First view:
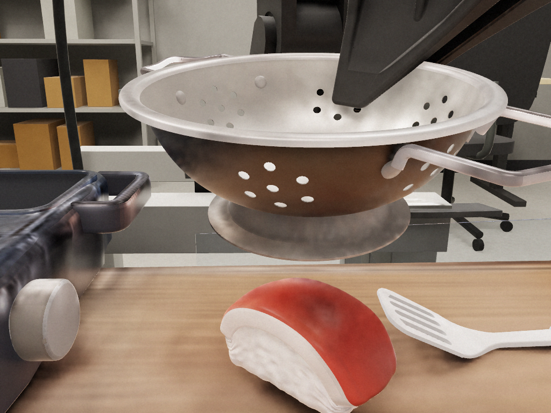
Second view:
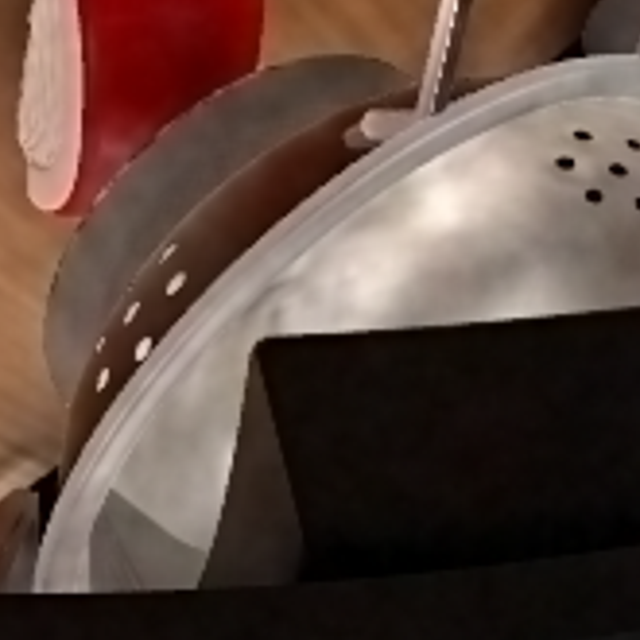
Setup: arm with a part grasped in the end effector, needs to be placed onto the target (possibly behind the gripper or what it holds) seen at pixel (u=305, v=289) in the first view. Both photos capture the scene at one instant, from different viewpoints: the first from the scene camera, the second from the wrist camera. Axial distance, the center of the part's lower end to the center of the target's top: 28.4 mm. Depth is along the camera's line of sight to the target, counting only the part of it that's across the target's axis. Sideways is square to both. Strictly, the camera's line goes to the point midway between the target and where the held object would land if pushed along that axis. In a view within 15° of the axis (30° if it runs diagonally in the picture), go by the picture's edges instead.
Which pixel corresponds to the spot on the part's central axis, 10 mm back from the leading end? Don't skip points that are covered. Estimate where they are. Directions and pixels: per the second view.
(299, 303)
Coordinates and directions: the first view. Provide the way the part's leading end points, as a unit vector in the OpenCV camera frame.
[0.01, 0.90, 0.44]
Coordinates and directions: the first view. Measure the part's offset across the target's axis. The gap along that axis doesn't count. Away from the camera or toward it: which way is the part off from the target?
toward
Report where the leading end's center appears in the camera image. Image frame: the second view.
(255, 258)
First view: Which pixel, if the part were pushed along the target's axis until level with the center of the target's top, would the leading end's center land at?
(305, 293)
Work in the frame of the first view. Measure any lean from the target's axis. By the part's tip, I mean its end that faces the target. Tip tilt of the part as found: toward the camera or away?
As found, the tip is tilted 9° away from the camera.
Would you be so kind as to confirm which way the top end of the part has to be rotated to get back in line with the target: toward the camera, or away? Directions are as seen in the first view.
Away
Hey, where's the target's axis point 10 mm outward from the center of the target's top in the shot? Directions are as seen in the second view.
(186, 177)
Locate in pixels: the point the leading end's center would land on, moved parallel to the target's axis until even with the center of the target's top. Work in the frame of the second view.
(172, 122)
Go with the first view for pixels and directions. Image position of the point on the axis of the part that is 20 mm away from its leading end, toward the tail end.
(308, 146)
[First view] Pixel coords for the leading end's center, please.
(307, 208)
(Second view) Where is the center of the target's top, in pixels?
(159, 132)
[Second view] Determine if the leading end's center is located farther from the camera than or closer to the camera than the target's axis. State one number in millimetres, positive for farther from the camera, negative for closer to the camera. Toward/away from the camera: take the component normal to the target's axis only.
0
